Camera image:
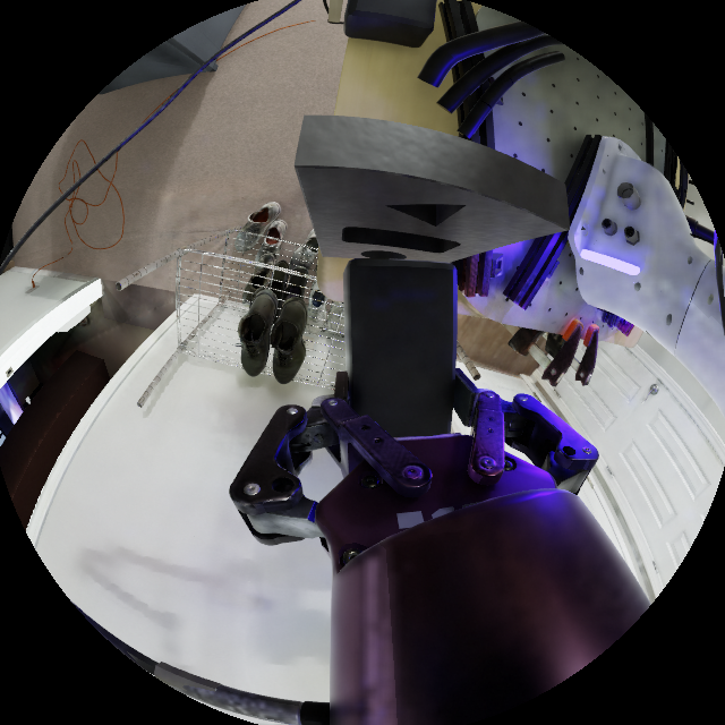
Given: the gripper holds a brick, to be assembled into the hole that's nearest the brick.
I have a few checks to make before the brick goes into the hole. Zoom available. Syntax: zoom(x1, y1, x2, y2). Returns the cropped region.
zoom(260, 210, 550, 500)
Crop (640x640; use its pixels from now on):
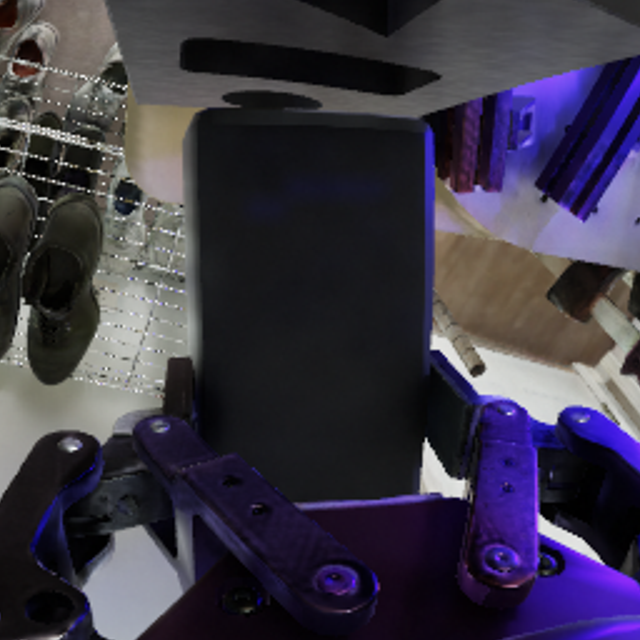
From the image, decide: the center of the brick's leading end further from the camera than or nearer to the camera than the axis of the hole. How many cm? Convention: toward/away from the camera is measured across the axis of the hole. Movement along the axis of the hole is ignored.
Hard to tell from this view: probably between 0.60 cm nearer and 0.60 cm further. I'd look again from closer, or from another side.
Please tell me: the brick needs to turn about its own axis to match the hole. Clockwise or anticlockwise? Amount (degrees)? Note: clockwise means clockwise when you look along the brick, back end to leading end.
anticlockwise, 3°
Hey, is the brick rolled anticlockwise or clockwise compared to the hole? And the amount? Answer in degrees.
clockwise, 3°
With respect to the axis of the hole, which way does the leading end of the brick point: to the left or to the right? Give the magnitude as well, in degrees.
left, 5°
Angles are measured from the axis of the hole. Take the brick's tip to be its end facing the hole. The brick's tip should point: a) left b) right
b
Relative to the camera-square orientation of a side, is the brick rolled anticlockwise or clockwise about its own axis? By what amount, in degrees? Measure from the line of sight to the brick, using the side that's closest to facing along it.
clockwise, 17°
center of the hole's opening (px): (306,68)
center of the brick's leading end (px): (304,117)
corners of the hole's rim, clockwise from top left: (181,36), (449,75), (396,97), (178,71)
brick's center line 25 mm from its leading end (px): (306,207)
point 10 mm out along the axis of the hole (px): (303,103)
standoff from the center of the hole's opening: 1.34 cm
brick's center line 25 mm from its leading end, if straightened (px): (297,207)
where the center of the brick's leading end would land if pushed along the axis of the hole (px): (307,71)
